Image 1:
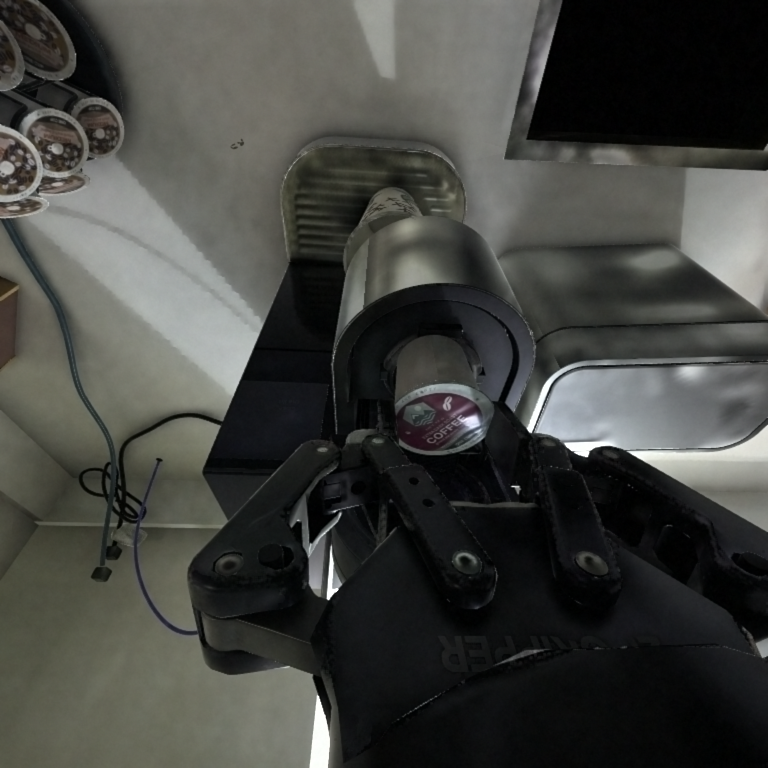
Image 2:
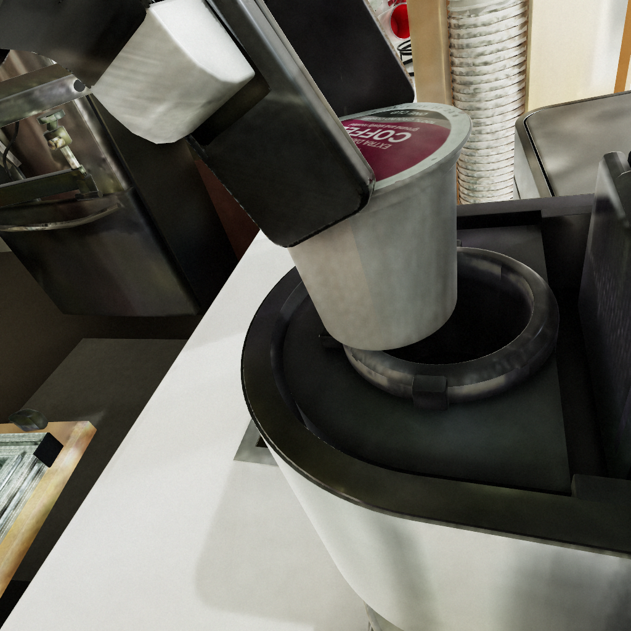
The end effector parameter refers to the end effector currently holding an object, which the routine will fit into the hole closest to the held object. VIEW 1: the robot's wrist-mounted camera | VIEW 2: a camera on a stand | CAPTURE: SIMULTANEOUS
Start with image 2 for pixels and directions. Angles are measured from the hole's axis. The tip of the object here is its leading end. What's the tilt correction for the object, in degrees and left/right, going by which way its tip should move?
2° left

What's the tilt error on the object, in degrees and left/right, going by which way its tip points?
2° right

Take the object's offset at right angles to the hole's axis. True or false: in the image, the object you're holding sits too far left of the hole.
True

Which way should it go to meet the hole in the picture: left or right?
Right
